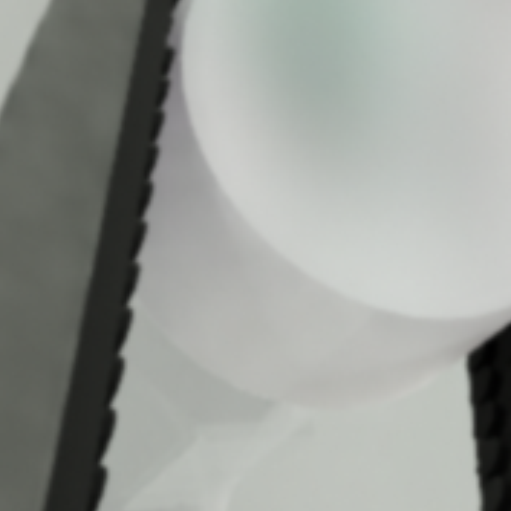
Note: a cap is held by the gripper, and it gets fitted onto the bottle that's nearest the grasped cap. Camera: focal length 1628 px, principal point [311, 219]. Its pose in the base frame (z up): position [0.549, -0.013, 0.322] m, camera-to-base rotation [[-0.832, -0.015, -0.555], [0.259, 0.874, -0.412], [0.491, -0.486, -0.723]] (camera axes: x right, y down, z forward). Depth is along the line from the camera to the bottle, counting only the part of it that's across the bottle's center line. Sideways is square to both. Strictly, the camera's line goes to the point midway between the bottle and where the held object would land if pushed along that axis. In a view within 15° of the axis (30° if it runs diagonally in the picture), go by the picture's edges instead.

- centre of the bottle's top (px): [220, 292]
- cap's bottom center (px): [294, 216]
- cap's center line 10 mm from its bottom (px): [348, 158]
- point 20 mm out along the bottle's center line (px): [342, 169]
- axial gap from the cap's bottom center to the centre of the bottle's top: 11.0 mm
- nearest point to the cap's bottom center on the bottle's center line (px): [283, 228]
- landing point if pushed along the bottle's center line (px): [230, 281]
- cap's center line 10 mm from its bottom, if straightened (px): [359, 151]
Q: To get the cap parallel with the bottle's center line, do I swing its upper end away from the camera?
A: yes
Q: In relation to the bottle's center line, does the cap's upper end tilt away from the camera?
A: no
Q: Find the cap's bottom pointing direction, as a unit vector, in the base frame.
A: [-0.12, -0.07, -0.99]
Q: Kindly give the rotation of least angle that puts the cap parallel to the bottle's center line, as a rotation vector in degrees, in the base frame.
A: [4, -7, 0]
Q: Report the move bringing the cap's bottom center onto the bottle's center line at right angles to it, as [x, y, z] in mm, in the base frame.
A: [1.4, 1.1, 0.0]
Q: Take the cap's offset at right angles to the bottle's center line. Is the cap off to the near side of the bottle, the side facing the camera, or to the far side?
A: far
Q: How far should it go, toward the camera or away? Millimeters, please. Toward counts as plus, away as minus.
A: +1.7 mm
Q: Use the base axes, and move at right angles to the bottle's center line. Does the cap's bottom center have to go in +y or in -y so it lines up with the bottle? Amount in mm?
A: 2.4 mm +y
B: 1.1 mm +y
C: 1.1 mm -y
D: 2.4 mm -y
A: B
